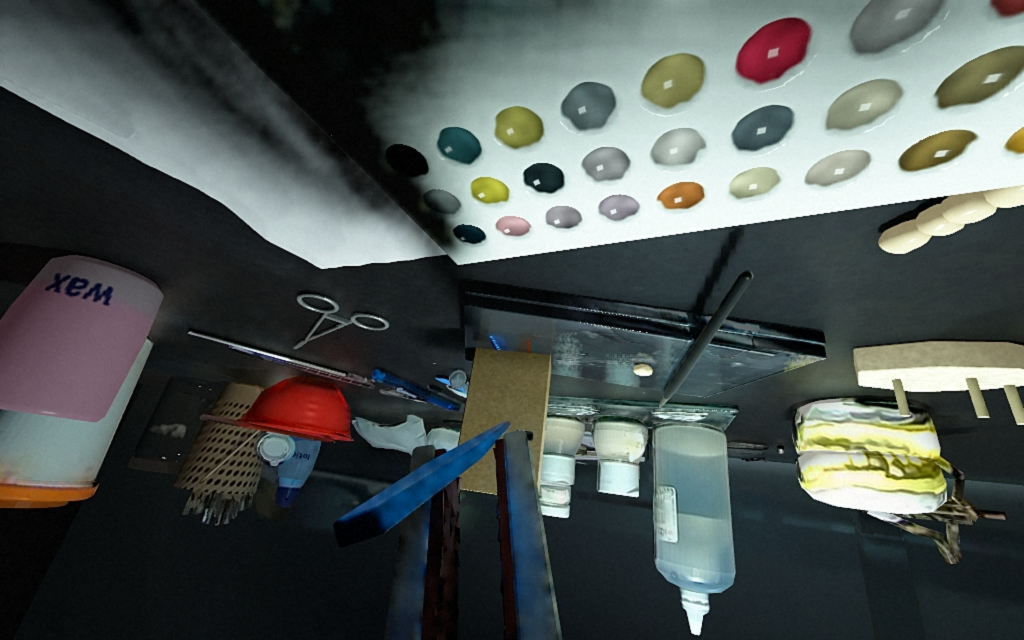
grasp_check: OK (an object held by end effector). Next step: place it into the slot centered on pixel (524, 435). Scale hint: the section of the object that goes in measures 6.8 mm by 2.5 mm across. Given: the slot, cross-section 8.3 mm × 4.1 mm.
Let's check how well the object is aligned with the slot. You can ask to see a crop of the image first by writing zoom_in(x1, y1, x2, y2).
zoom_in(460, 370, 560, 470)
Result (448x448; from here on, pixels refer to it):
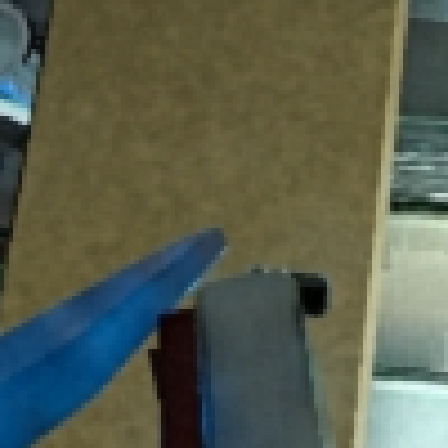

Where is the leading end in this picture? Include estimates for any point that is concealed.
(197, 247)

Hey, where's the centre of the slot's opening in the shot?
(286, 291)

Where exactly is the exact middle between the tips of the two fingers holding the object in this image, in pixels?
(74, 399)

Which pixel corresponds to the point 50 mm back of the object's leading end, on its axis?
(124, 297)

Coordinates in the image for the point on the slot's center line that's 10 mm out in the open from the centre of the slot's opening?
(278, 279)

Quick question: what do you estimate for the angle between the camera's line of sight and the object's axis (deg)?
7.1°

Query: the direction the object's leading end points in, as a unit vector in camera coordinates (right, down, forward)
[0.08, 0.20, 0.98]

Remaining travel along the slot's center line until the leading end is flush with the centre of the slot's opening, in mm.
Unclear when looking along the axis: roughly 3 to 23 mm. A look from the side would settle it.

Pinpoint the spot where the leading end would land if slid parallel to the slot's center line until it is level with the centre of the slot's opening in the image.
(212, 264)

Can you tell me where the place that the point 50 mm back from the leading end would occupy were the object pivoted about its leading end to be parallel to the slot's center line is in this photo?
(110, 144)

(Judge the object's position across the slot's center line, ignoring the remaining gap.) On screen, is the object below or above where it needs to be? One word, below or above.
above

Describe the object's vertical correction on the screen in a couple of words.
Move it down

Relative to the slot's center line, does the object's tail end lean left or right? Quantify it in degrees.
right, 1.3°

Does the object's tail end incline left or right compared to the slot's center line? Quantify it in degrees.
right, 1.3°

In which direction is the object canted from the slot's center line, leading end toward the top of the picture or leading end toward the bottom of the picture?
up

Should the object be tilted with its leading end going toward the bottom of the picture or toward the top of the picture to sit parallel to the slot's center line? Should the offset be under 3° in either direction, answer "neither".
down

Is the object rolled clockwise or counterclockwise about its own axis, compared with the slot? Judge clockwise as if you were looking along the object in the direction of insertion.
counterclockwise
